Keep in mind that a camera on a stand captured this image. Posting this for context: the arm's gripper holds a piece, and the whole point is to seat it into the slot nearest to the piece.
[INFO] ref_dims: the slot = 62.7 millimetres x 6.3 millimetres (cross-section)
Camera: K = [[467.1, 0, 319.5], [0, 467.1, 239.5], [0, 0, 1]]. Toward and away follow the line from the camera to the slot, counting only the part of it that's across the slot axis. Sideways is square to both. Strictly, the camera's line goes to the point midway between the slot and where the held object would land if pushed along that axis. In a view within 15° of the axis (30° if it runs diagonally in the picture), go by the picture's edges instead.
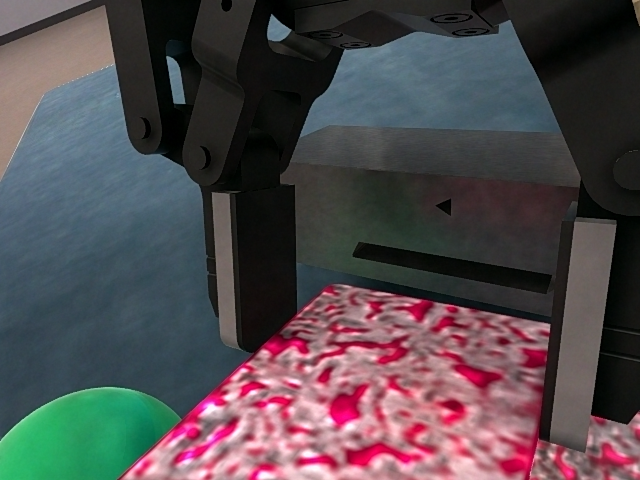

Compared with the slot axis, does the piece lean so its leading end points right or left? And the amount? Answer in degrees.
0°

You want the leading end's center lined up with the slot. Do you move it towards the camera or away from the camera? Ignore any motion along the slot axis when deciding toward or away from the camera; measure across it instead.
Away

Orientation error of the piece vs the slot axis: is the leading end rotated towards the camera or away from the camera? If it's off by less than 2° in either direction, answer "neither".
neither

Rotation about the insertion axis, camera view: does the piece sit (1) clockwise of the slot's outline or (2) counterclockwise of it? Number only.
2

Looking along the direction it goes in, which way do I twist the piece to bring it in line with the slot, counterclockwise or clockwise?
Twist it 2° clockwise.

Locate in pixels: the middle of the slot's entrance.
[444, 265]

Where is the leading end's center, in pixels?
[429, 305]

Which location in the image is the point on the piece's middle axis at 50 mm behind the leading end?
[331, 450]

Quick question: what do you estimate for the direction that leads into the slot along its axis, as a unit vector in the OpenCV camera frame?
[0.52, -0.40, 0.75]

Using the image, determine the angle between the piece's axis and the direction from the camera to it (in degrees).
37°

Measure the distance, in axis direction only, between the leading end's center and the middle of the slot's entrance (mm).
25 mm

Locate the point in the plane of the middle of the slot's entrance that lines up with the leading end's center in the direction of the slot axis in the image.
[458, 262]

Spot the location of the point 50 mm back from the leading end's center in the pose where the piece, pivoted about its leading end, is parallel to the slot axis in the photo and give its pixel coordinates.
[330, 451]

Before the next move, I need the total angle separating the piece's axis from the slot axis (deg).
1°
